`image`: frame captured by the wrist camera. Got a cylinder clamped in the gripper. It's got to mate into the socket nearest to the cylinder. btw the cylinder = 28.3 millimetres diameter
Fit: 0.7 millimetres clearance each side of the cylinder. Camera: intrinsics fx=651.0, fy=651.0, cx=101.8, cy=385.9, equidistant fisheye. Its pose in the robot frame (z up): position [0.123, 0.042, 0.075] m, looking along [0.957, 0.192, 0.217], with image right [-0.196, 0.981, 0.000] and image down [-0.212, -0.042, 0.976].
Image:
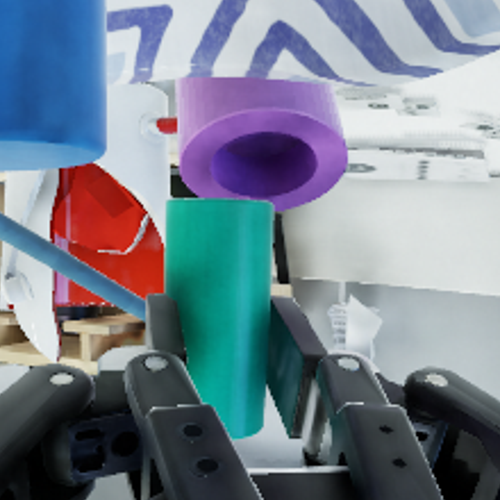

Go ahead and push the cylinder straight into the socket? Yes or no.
No. Swing the cylinder's back end 6° right and 32° to the near side, pivoting on its leading end. Shift the cylinder 12.7 mm right and 4.2 mm to the far side. Then slide it straight in.

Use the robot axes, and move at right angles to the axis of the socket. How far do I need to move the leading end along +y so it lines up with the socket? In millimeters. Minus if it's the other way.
13.2

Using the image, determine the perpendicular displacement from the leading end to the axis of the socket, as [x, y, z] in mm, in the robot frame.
[-2.0, 13.2, 1.0]

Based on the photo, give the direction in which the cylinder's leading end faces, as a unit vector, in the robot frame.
[-0.03, -0.01, -1.00]
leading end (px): [219, 200]
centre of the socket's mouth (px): [264, 166]
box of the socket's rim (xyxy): [210, 131, 317, 197]
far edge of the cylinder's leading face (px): [224, 202]
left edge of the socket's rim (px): [210, 170]
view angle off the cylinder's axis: 88°
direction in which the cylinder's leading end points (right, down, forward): [0.00, -0.97, -0.25]
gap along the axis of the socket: 13.2 mm
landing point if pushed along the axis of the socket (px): [216, 160]
